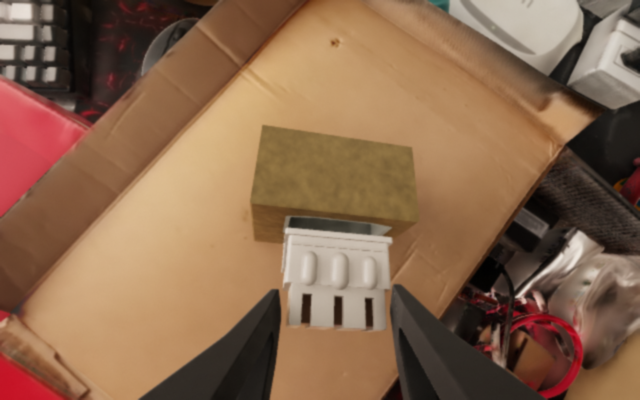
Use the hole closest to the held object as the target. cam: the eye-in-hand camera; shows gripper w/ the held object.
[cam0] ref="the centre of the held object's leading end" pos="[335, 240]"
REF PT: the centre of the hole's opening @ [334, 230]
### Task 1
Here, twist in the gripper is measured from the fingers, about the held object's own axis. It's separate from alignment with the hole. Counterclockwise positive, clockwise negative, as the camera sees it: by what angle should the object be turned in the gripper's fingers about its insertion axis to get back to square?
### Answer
12°
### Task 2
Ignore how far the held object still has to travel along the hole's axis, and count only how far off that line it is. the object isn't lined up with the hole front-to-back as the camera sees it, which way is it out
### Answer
forward, toward the camera
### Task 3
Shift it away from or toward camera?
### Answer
Away
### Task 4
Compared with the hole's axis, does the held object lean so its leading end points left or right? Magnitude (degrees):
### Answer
left, 1°
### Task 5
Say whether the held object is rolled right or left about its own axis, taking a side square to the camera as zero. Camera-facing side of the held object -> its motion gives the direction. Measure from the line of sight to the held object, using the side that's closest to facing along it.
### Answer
right
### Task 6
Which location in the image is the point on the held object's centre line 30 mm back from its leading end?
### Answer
[333, 316]
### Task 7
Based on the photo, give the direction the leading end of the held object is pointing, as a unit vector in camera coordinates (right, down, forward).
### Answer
[0.04, -0.89, 0.45]
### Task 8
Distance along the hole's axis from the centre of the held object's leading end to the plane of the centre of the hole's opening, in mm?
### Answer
8.7 mm
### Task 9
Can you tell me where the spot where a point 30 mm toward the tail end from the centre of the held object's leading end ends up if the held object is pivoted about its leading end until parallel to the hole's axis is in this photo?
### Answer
[333, 316]
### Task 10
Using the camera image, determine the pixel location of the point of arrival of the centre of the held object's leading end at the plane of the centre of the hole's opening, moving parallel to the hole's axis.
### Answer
[335, 221]
